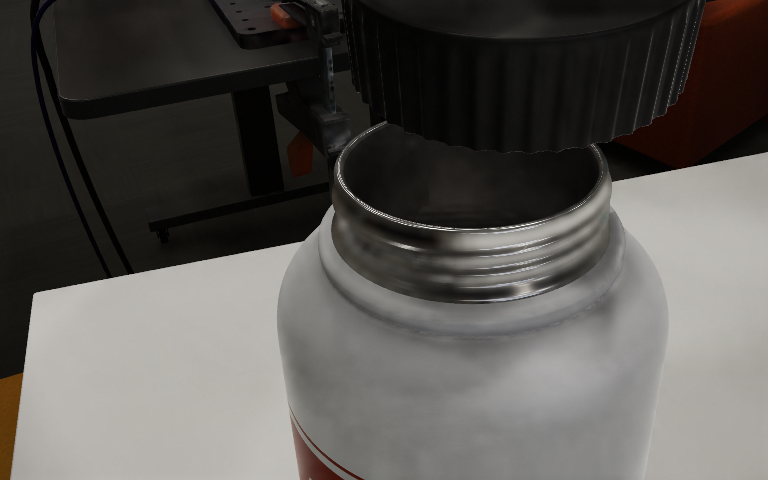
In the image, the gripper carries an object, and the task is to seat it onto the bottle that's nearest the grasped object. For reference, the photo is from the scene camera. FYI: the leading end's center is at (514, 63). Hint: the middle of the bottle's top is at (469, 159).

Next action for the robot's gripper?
Tilt the object's upper end 7 deg away from the camera, pivoting on its leading end. Shift the object 9.0 mm left and 8.9 mm towards the camera. Then push it straight on.
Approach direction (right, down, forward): [0.05, 0.84, 0.54]
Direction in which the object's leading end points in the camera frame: [0.06, 0.77, 0.64]
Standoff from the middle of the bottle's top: 17.8 mm
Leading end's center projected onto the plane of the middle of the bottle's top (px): (511, 141)
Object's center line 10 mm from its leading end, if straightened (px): (516, 15)
